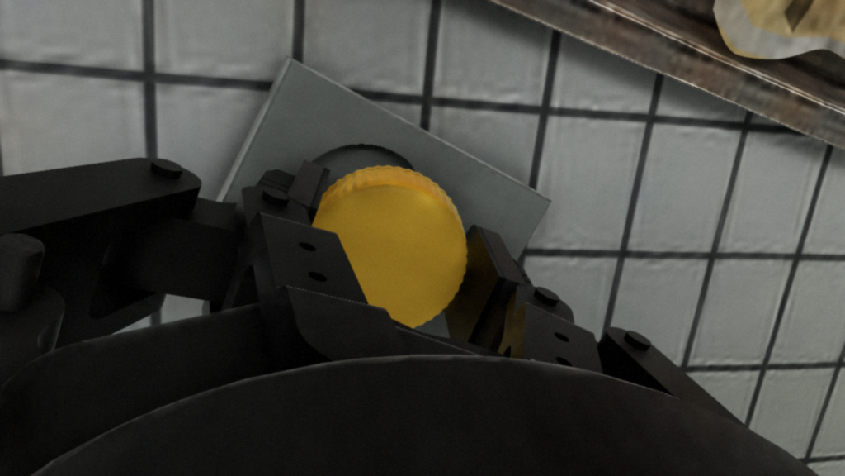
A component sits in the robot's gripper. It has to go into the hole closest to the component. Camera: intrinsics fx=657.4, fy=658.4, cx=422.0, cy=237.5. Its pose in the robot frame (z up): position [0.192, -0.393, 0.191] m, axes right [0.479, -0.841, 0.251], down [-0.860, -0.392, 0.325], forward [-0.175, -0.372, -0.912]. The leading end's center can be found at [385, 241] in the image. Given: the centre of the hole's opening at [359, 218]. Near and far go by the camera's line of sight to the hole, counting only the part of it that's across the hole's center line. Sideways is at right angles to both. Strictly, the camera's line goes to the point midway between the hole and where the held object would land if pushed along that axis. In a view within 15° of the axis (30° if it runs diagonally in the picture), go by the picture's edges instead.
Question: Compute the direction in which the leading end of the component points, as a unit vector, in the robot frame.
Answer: [0.09, -0.16, -0.98]
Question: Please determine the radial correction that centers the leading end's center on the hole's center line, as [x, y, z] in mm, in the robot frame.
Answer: [-1.2, 3.2, 0.0]
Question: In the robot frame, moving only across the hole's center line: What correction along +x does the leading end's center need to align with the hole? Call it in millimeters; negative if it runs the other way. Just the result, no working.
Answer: -1.2
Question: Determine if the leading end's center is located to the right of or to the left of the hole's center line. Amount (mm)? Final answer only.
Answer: 2.8 mm right
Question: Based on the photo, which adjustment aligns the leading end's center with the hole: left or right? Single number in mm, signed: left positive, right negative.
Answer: 2.8
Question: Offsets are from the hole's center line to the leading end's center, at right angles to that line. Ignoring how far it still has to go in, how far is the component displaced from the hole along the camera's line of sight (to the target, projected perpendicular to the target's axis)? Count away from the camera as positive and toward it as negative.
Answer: +2.0 mm
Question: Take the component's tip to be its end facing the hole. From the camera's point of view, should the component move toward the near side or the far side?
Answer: Toward the near side.
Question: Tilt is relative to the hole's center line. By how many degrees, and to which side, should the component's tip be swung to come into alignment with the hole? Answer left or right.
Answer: 9 degrees, left
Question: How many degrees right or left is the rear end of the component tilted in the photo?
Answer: 9° left.
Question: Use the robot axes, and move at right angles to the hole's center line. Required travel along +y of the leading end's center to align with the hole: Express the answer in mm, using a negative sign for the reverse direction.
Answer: 3.2
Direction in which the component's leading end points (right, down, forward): [-0.07, -0.34, 0.94]
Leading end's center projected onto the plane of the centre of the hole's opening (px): [371, 219]
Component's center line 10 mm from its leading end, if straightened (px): [393, 255]
